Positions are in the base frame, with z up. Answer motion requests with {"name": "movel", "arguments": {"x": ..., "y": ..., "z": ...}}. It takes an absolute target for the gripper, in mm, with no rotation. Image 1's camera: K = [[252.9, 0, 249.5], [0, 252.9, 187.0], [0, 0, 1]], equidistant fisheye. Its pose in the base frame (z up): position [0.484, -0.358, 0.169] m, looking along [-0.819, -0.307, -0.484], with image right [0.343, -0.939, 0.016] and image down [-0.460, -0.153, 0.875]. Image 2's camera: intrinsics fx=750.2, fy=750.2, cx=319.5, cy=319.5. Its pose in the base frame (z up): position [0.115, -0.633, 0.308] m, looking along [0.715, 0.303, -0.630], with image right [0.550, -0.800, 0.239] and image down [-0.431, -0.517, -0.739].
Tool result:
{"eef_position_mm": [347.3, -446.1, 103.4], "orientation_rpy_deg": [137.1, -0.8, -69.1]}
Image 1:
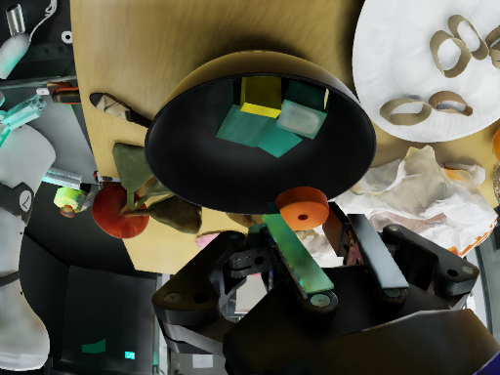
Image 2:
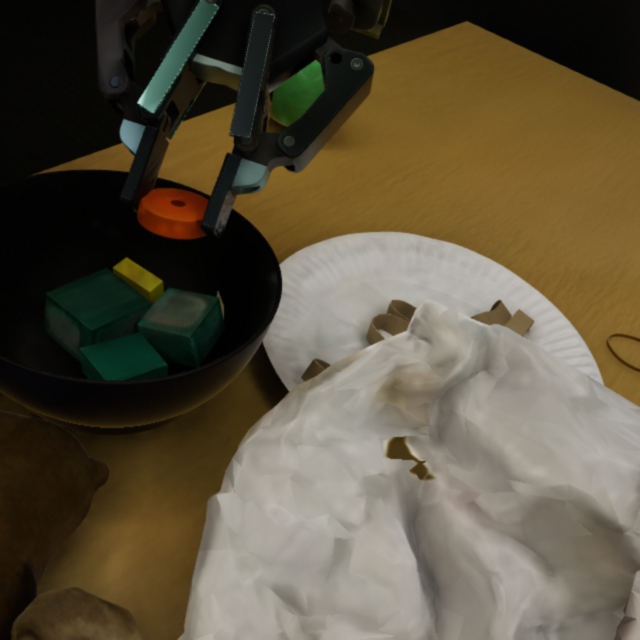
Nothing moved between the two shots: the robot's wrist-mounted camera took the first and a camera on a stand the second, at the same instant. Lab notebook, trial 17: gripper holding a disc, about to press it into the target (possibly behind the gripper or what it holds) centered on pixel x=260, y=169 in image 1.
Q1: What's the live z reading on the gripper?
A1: 103.4 mm
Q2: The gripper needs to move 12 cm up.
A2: {"name": "movel", "arguments": {"x": 347.3, "y": -446.1, "z": 223.4}}
